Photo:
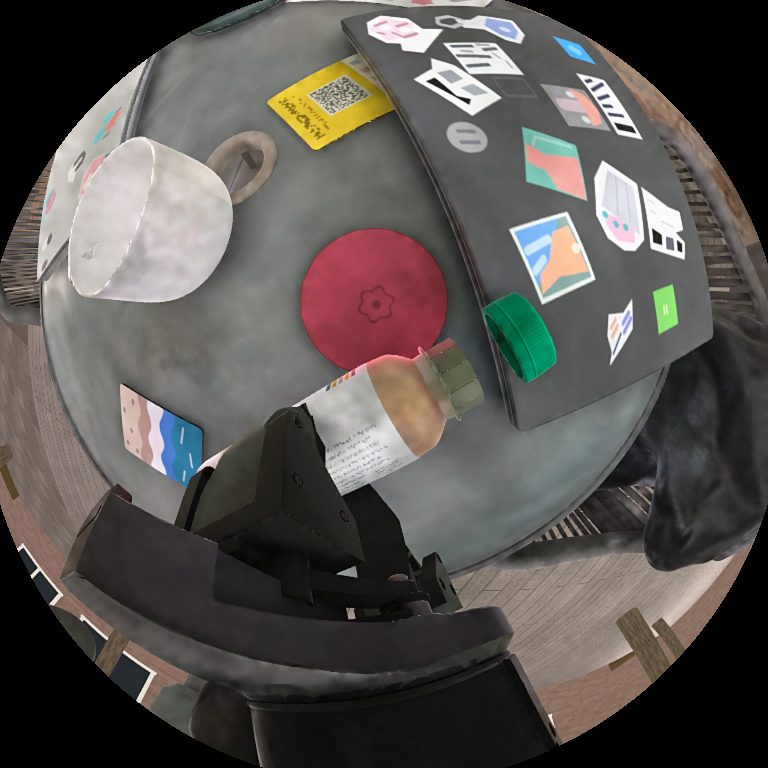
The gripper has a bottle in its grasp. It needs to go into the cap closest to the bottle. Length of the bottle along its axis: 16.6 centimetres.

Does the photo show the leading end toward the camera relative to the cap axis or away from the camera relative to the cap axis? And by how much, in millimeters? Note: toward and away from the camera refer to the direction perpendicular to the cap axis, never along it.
Unclear from this view: somewhere between 5.0 mm toward and 9.0 mm away. A closer look or another angle would help.
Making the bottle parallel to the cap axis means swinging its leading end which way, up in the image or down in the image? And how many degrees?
0°
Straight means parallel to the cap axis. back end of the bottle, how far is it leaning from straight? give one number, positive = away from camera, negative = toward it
-10°
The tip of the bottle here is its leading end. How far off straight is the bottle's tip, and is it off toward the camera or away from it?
10°, away from the camera
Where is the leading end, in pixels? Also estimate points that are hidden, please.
[465, 369]
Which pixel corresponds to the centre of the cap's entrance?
[504, 346]
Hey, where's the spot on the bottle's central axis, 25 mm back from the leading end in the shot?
[421, 394]
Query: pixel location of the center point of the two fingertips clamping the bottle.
[324, 438]
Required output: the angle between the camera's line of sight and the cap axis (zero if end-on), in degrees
82°
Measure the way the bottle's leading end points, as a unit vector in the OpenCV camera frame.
[0.86, -0.49, -0.12]
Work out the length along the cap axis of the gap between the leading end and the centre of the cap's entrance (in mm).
21.5 mm
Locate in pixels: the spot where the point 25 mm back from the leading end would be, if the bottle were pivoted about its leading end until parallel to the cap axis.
[422, 394]
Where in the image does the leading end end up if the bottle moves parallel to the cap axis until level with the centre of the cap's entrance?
[503, 347]
